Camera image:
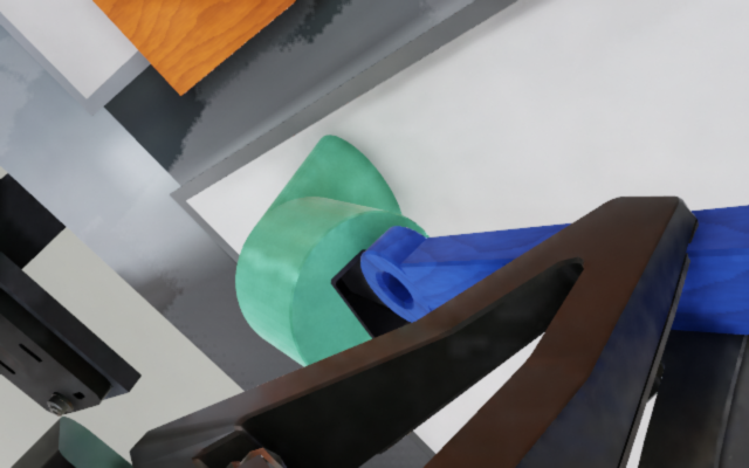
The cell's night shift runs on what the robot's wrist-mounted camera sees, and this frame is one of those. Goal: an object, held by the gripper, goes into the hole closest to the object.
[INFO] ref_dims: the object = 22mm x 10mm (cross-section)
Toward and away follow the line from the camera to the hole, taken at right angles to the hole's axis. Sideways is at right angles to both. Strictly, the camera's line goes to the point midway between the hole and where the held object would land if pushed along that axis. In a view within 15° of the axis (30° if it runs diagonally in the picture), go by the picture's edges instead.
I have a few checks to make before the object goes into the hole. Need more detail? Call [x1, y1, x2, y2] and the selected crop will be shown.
[240, 160, 480, 400]
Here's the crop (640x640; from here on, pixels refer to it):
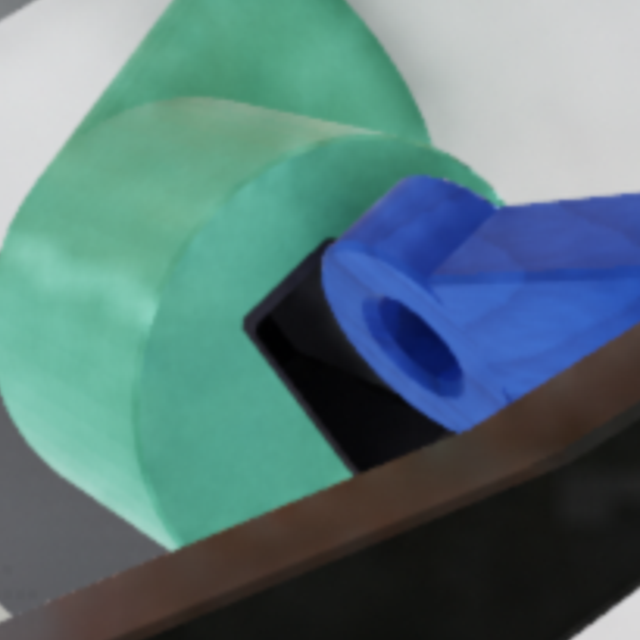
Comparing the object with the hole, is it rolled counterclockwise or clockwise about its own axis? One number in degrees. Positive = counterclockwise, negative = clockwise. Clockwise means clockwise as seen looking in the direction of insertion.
-3
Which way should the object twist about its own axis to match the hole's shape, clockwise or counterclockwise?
counterclockwise
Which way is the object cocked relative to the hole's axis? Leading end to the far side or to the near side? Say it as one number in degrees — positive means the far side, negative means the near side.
7
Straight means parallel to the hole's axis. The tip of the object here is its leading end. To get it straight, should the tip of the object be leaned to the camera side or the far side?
Lean it 7° to the camera side.
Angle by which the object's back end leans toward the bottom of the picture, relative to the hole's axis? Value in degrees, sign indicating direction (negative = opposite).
-10
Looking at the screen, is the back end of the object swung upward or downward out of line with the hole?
upward
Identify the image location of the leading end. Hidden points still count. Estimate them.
[387, 309]
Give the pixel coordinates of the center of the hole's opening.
[357, 376]
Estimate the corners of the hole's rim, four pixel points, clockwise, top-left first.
[251, 329], [334, 249], [455, 420], [379, 499]
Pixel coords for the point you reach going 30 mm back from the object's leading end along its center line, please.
[582, 306]
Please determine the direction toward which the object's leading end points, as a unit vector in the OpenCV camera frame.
[-0.48, 0.06, 0.87]
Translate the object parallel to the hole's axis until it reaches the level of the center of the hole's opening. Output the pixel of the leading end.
[364, 301]
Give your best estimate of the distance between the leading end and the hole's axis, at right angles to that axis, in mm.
7.2 mm
